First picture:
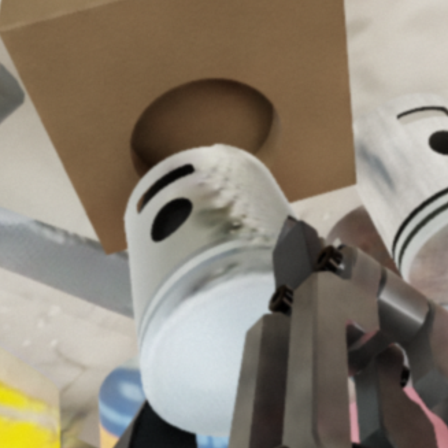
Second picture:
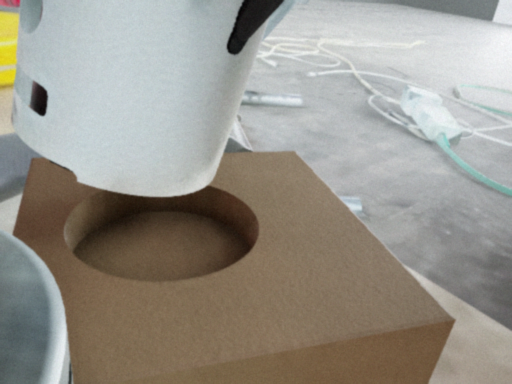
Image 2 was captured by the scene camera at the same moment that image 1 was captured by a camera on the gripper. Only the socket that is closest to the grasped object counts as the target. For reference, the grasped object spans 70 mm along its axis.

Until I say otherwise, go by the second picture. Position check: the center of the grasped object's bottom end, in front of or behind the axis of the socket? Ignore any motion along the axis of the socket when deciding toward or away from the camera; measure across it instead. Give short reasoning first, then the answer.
The second picture: leading end at (122, 146), socket at (166, 221)
The first picture: leading end at (204, 215), socket at (208, 145)
Let g be the gap along the axis, d the offset away from the second picture's camera, and s the offset to the right in the second picture
s ≈ -12.6 mm
In the second picture it looks 21.8 mm out along the axis: 0.84 g + 0.54 d + 0.03 s = 21.8
In the first picture it looks -7.9 mm across the axis (right is positive): -0.99 d + 0.11 s = -7.9
Solving: g = 22.2 mm, d = 6.6 mm
So: behind
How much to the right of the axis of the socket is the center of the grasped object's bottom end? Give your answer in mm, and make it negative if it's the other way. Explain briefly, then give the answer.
Leading end at (122, 146), socket at (166, 221)
Gap along the axis ≈ 22.1 mm
Pushed straight in, it lands at (124, 211)
Its miss has a component of 41.5 px to the left
Scale that way ≈ 3.29 px/mm
Offset = 41.5 / 3.29 = 12.6 mm
So: -12.6
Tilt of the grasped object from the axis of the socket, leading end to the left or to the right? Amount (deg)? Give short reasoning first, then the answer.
Leading end at (122, 146)
30 mm back along its center line: (143, 45)
If it were straight, that would be at (119, 40)
The difference has a component of 23.8 px to the right
At about 3.98 px/mm, that's 23.8 / 3.98 = 6.0 mm
Its back end leans asin(6.0 / 30) = 12° that way, so its leading end points to the left
So: 12° left
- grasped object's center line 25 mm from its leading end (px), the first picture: (219, 258)
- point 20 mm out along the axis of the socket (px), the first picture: (218, 181)
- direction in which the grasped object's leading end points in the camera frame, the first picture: [-0.21, -0.44, 0.87]
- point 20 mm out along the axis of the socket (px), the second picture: (167, 163)
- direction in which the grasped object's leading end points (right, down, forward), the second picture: [-0.31, 0.84, 0.44]
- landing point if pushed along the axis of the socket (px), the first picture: (194, 173)
